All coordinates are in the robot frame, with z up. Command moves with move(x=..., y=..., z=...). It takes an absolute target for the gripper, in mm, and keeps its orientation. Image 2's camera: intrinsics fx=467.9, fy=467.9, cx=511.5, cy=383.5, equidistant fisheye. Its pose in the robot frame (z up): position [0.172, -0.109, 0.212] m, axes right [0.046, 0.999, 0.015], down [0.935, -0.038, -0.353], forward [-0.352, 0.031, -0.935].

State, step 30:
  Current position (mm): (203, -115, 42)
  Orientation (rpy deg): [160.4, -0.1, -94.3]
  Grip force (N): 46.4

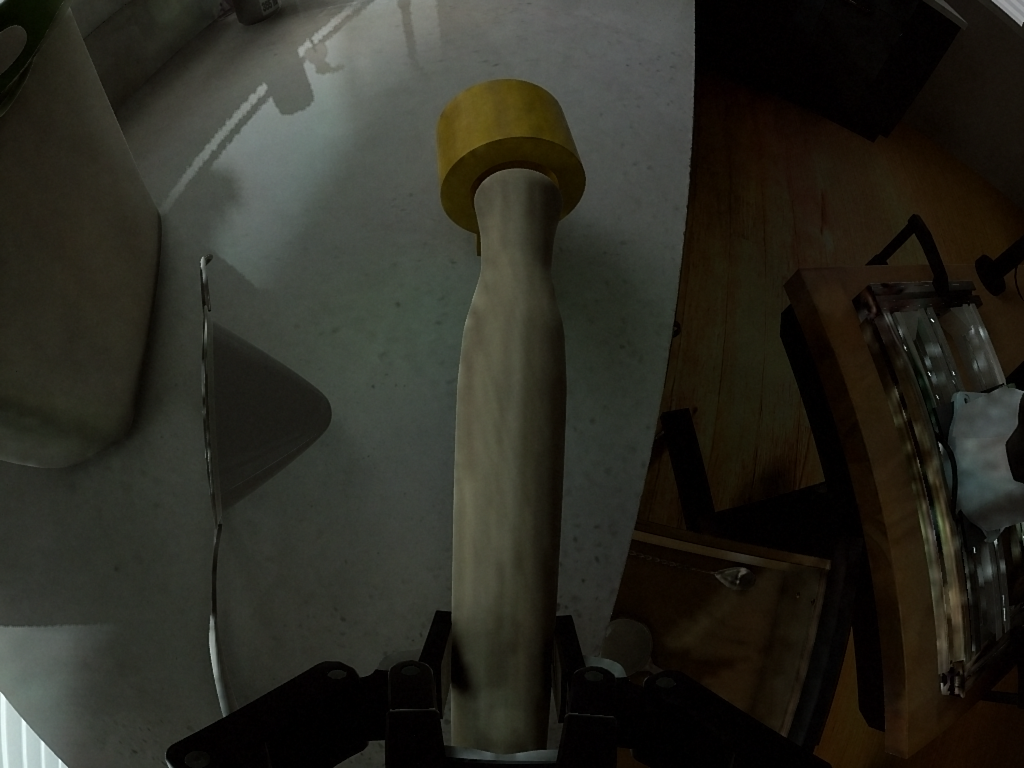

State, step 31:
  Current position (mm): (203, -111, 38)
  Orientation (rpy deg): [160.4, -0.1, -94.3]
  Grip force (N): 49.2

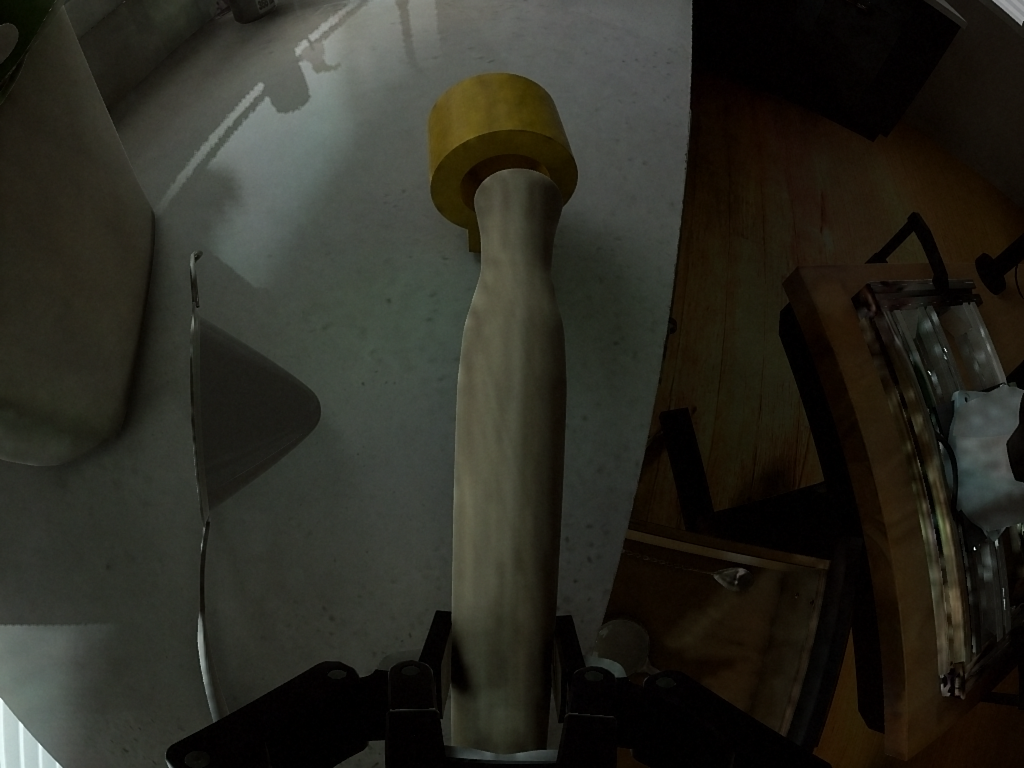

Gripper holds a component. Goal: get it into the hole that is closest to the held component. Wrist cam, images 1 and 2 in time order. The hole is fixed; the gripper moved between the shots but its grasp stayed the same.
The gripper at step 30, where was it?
(203, -115, 42)
